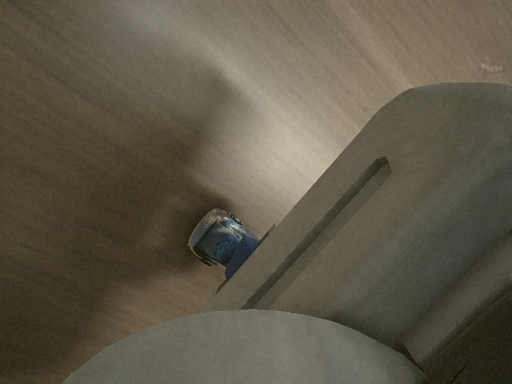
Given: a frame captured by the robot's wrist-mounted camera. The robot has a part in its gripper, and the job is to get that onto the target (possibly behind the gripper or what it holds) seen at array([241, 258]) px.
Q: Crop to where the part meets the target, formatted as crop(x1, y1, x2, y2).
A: crop(210, 200, 320, 310)
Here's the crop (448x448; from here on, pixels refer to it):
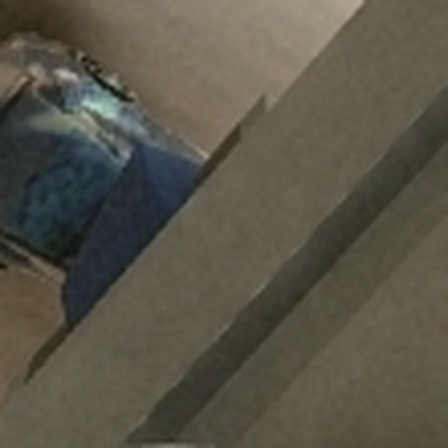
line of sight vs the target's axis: 30 degrees
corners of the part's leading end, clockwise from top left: [136, 138], [295, 197], [214, 341], [57, 290]
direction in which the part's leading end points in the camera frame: [-0.19, -0.33, 0.92]
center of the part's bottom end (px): [177, 243]
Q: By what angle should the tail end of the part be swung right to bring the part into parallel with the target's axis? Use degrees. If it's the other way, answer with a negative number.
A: 7
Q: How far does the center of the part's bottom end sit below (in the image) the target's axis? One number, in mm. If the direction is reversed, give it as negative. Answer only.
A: -4
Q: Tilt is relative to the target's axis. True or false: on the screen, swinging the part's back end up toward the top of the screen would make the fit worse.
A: False
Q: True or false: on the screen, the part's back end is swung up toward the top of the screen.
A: False
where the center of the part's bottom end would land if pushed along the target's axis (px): [152, 208]
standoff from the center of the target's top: 12 mm
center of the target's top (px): [126, 236]
